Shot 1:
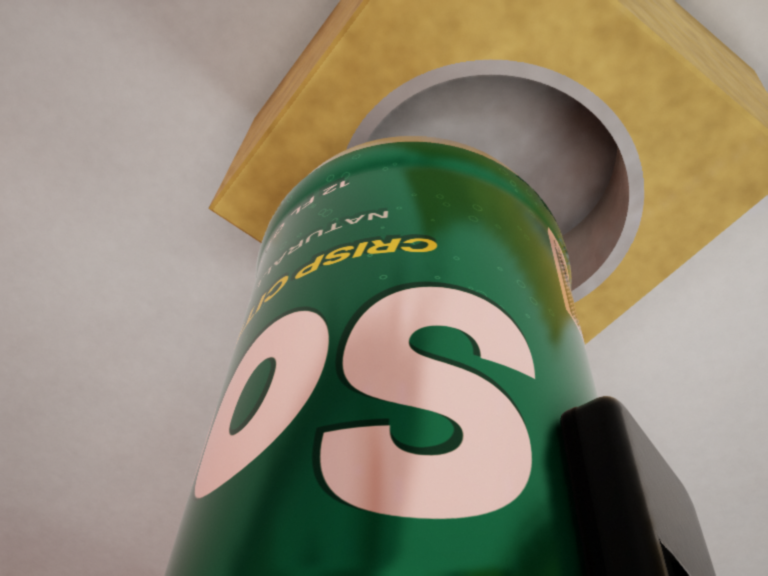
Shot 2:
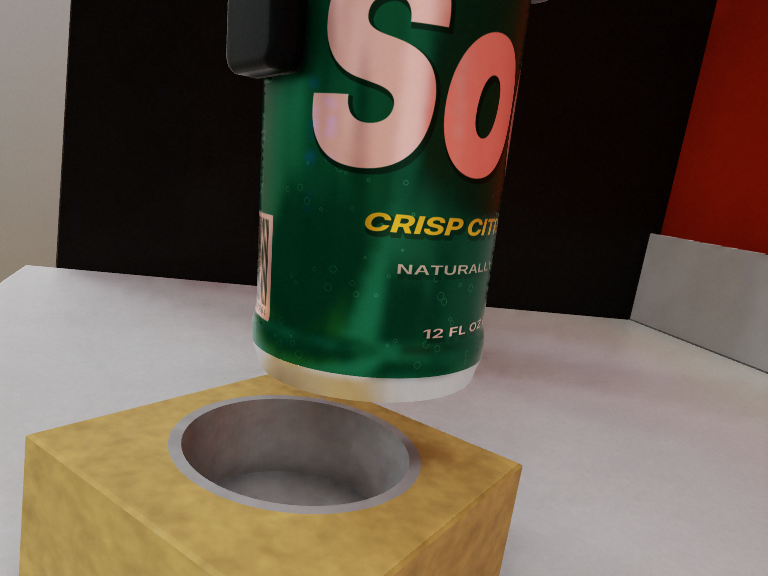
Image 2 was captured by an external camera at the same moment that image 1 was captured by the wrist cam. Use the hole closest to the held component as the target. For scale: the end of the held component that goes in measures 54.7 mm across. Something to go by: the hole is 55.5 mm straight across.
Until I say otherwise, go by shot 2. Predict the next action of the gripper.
Swing the held component's tail end 4 degrees to the right, pivoting on its leading end. Move the held component 13.3 mm to the left and 0.7 mm away from the viewer. Then slide it straight in.
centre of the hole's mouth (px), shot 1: (487, 204)
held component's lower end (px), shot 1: (412, 261)
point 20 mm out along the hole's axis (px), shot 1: (486, 260)
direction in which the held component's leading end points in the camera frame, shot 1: [0.04, -0.58, 0.81]
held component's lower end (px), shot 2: (366, 362)
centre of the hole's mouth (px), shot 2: (298, 442)
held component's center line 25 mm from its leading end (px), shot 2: (374, 260)
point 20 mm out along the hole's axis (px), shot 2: (309, 366)
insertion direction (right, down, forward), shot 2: [-0.15, 0.97, 0.18]
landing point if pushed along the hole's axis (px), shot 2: (352, 451)
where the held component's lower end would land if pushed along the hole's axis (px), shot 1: (422, 198)
